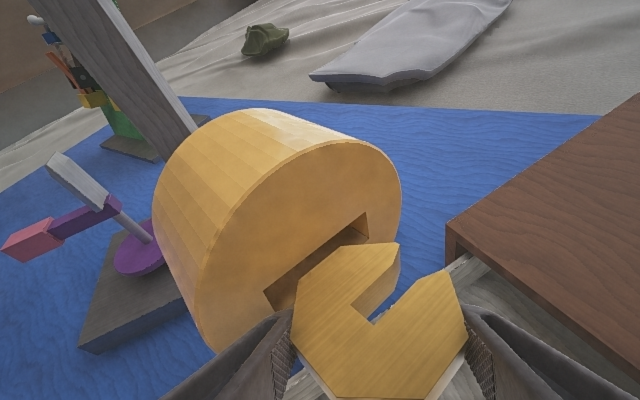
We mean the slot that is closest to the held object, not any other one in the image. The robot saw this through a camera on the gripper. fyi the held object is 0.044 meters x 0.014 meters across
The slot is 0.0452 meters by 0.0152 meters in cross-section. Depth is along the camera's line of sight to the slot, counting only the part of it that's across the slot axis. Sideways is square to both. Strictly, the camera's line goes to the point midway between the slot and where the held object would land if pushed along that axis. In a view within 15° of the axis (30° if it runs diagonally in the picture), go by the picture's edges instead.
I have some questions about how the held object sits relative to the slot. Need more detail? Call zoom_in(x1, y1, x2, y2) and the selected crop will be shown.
zoom_in(140, 50, 490, 400)
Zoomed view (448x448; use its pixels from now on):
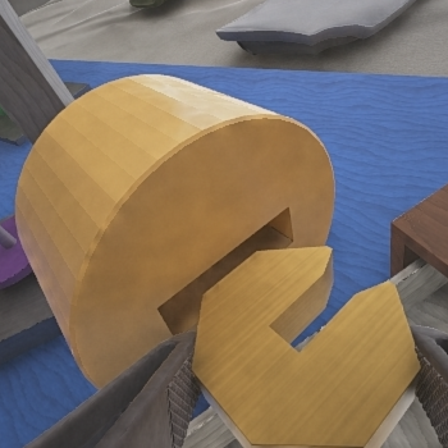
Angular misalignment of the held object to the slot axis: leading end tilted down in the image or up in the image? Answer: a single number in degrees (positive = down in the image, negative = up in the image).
+2
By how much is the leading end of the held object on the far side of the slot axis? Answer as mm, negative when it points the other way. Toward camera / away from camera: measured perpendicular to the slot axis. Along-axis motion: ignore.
-1
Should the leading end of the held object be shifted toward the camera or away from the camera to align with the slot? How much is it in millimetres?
1 mm away
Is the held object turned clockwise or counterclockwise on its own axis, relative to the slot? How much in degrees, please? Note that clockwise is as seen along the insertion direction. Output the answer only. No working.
2° clockwise
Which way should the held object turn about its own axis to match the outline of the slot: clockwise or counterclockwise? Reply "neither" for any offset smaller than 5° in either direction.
neither
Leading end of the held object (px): (235, 288)
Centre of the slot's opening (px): (234, 270)
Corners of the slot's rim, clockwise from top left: (156, 308), (289, 206), (293, 241), (175, 340)
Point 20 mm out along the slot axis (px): (287, 316)
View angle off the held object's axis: 57°
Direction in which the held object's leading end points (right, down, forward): [-0.64, -0.37, 0.67]
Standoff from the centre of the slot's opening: 4 mm
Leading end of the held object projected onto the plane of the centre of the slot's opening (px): (225, 279)
